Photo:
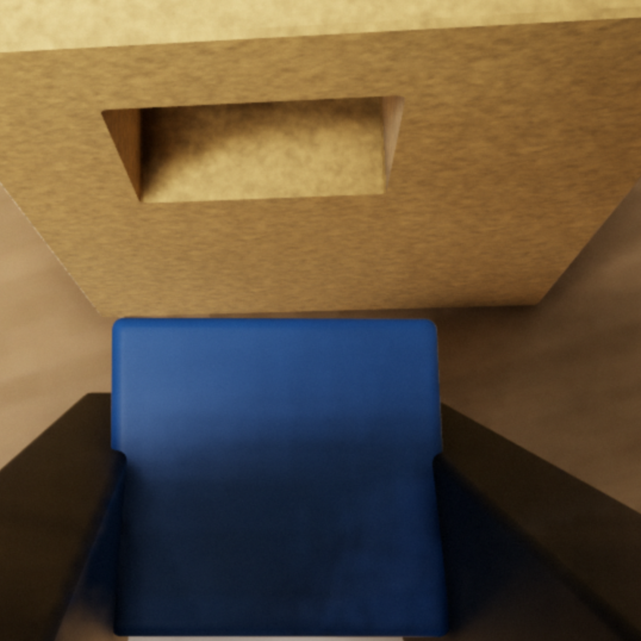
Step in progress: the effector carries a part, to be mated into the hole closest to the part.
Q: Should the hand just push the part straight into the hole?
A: Not yet. Tilt the part's tail end 2.1° closer to the camera, pivoting on its leading end. Twist it 7.6° counterclockwise, as seen from its tail end. Move the part 6 mm farther from the camera. Then push it straight in.
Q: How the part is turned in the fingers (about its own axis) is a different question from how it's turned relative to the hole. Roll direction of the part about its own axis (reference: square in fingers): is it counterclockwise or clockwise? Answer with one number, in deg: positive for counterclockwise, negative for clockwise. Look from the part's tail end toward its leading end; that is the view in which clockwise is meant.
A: +0.5
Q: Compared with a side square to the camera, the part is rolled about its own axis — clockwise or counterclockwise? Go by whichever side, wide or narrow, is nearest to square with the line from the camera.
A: clockwise
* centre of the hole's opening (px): (256, 155)
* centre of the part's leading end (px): (259, 342)
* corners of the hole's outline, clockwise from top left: (99, 109), (406, 95), (386, 193), (140, 203)
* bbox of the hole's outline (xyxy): [99, 95, 406, 203]
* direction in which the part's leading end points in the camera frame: [0.00, -0.98, 0.20]
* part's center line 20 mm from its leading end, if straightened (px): (264, 575)
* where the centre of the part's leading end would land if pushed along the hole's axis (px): (254, 133)
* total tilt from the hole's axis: 2.1°
